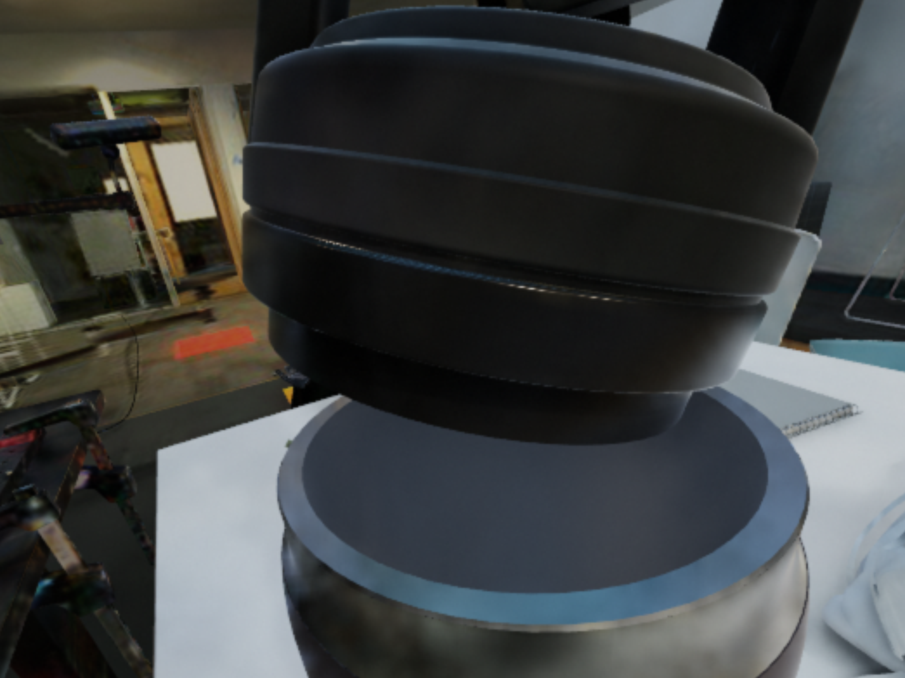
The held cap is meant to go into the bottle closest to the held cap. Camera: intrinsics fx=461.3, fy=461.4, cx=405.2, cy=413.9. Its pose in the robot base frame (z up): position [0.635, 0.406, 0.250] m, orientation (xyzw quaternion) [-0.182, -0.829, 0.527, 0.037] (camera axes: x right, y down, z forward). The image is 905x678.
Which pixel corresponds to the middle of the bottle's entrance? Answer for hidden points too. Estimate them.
x=508, y=428
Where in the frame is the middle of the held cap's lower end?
x=470, y=346
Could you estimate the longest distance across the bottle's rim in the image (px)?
466 px
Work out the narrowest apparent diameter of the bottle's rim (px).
237 px
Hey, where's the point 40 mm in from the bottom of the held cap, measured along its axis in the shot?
x=528, y=77
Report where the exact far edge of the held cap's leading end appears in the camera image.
x=470, y=307
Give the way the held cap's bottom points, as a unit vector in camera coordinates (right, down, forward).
[-0.15, 0.89, 0.43]
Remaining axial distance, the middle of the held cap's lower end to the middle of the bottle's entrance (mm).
11.6 mm
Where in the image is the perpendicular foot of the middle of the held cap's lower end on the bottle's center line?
x=506, y=364
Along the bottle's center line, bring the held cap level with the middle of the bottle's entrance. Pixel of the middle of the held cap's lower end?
x=474, y=405
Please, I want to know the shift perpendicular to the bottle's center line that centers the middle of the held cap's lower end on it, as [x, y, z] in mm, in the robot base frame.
[-0.5, 11.4, 0.0]
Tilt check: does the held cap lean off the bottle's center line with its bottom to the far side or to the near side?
near side
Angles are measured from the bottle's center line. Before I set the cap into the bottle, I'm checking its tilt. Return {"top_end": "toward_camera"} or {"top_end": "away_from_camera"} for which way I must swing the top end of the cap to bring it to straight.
{"top_end": "toward_camera"}
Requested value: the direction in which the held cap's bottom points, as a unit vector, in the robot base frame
[0.26, -0.08, -0.96]
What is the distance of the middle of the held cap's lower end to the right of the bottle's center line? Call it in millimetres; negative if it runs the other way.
-5.8
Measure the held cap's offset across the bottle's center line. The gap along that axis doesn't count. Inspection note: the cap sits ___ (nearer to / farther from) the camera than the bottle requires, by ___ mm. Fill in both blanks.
Farther from, 9.8 mm
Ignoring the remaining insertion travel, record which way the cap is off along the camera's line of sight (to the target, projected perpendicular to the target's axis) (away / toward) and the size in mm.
Away, 9.8 mm
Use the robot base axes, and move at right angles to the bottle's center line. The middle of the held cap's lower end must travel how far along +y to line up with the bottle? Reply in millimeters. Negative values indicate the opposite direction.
11.4
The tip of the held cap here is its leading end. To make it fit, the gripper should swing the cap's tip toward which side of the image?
Right
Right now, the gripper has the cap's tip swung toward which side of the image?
Left
